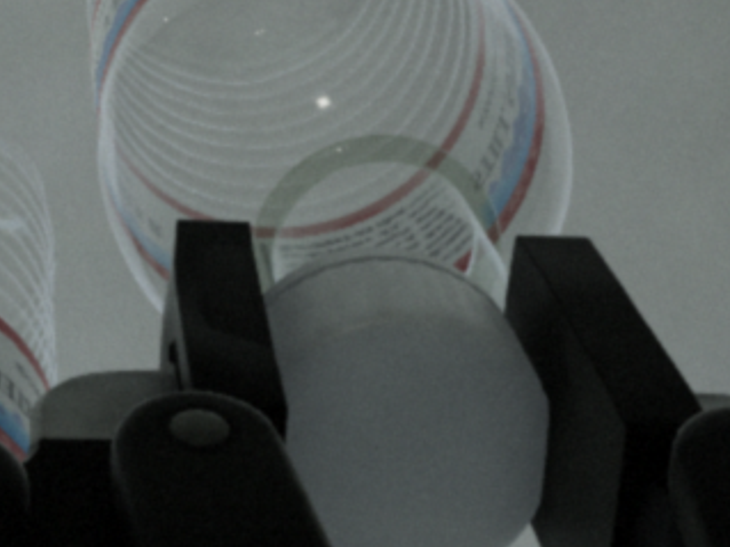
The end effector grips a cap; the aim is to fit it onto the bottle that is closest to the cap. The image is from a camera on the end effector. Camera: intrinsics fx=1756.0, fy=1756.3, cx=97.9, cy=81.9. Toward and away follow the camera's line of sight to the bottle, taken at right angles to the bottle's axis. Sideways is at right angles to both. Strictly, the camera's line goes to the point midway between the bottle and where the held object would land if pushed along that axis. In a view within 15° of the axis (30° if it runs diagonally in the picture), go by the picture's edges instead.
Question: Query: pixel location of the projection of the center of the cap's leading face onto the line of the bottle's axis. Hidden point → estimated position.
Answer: (457,433)
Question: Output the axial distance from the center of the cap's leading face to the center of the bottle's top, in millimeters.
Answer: 41.3
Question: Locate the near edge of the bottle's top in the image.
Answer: (332,148)
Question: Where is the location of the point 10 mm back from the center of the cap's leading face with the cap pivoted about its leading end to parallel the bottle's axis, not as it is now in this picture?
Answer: (392,440)
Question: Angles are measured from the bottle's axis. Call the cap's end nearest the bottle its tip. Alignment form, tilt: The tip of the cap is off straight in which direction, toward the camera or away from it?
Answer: The tip is off straight by 3° away from the camera.
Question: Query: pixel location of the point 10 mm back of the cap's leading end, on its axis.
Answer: (390,435)
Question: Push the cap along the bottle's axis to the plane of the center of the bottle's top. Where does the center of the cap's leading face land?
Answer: (306,217)
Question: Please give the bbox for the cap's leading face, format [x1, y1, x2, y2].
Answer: [222, 248, 520, 519]
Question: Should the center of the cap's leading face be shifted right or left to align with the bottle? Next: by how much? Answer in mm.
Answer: 5.8 mm right
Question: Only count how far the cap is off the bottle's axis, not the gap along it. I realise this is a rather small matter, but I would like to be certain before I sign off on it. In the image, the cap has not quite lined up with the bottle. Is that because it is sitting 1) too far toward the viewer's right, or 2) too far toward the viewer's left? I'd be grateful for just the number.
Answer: 2
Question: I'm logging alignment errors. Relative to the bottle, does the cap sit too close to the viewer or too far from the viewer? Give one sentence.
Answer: It sits too close to the viewer.
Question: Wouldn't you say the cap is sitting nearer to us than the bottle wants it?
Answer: Yes
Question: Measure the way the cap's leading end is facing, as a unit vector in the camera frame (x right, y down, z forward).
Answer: [-0.02, -0.27, 0.96]
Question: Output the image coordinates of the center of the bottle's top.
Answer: (377,256)
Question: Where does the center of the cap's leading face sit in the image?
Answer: (371,386)
